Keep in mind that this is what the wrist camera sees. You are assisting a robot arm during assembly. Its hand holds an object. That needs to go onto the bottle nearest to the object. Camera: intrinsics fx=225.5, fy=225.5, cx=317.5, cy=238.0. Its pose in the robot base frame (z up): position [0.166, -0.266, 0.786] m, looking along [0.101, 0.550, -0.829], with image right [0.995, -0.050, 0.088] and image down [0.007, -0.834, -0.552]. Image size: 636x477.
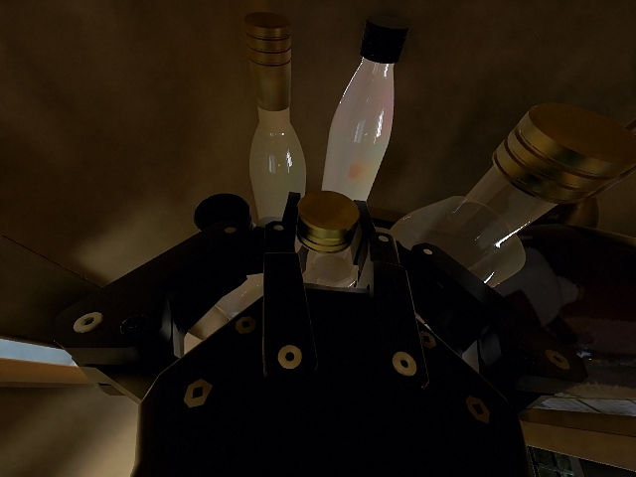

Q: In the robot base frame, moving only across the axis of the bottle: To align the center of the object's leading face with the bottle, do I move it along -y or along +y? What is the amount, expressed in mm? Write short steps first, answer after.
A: Move right ≈ 9.8 mm, along [0.96, -0.28, 0.00]
Move farther from the camera ≈ -13.5 mm, along [0.28, 0.96, 0.00]
y: 9.8 × -0.28 + -13.5 × 0.96 = -15.7 mm
Final answer: -y, 15.7 mm
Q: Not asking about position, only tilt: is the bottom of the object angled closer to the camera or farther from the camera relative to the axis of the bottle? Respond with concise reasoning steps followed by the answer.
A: If it were straight, the object would be seen about 36° from end-on
It's seen about 45° from end-on
Its tail end leans 45 - 36 = 9° farther from the camera, so its bottom points closer to the camera
Final answer: closer
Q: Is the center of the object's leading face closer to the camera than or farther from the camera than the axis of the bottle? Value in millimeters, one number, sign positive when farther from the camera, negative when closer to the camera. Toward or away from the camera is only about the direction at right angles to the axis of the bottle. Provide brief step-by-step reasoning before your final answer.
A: Bottom at (324, 231), bottle at (334, 260)
Gap along the axis ≈ 6.5 mm
Pushed straight on, it lands at (323, 237)
Its miss has a component of 19.2 px farther from the camera
Scale that way ≈ 1.43 px/mm
Offset = 19.2 / 1.43 = 13.4 mm
Final answer: 13.4
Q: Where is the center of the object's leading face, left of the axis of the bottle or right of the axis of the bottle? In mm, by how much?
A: left, 9.8 mm
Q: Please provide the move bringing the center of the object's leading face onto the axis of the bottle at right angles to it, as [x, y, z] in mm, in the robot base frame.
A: [5.6, -15.7, 0.0]
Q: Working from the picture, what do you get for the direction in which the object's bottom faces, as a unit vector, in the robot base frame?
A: [-0.03, -0.15, -0.99]
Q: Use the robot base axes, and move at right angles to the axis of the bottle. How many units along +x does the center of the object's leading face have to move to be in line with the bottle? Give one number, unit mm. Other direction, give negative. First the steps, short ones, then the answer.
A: Move right ≈ 9.8 mm, along [0.96, -0.28, 0.00]
Move farther from the camera ≈ -13.5 mm, along [0.28, 0.96, 0.00]
x: 9.8 × 0.96 + -13.5 × 0.28 = 5.6 mm
Final answer: 5.6
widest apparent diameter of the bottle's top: 56 px
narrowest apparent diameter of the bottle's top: 48 px
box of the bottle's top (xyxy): [306, 237, 362, 287]
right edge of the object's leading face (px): (353, 238)
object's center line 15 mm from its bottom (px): (328, 212)
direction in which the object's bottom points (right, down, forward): [-0.11, 0.67, 0.73]
